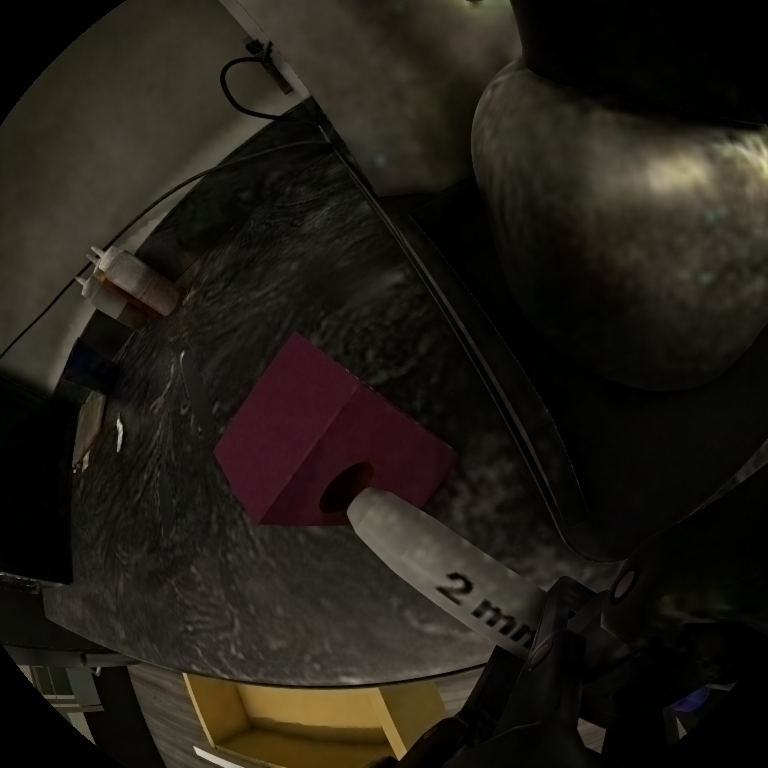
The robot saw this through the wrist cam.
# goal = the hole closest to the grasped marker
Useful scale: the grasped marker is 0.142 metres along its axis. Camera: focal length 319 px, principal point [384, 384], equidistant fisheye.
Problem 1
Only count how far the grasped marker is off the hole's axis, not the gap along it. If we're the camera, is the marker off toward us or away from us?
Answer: toward us
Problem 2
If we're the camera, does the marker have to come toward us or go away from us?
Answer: away from us
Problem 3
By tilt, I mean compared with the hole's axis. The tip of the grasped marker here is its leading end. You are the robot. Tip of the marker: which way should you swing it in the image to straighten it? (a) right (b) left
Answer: a
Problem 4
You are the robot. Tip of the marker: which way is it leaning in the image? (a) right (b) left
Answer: b
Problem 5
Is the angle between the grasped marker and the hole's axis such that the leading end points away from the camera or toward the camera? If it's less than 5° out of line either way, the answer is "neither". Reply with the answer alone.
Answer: toward
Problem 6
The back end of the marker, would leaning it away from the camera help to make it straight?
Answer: No
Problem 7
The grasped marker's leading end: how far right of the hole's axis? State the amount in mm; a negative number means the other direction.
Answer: -0.2
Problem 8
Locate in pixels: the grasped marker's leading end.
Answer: [358, 500]
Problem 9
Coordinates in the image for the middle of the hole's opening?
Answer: [347, 489]
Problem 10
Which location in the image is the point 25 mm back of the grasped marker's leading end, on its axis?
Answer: [427, 553]
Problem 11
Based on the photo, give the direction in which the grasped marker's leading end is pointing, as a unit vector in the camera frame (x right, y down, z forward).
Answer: [-0.77, -0.48, 0.42]
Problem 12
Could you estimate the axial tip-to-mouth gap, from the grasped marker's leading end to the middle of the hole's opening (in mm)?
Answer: 6.8 mm
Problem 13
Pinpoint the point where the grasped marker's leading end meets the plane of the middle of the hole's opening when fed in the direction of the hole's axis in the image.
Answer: [343, 485]
